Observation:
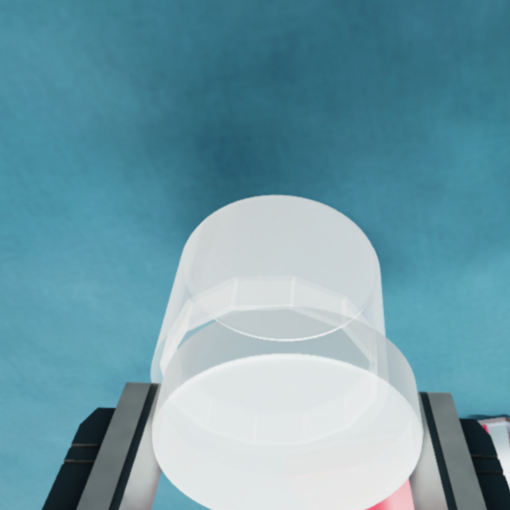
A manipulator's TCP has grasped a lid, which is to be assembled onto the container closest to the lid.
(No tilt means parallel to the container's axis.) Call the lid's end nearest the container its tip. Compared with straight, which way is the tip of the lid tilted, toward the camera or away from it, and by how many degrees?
Away from the camera, 3°
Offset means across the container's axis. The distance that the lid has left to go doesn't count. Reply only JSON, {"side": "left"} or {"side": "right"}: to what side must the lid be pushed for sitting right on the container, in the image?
{"side": "left"}
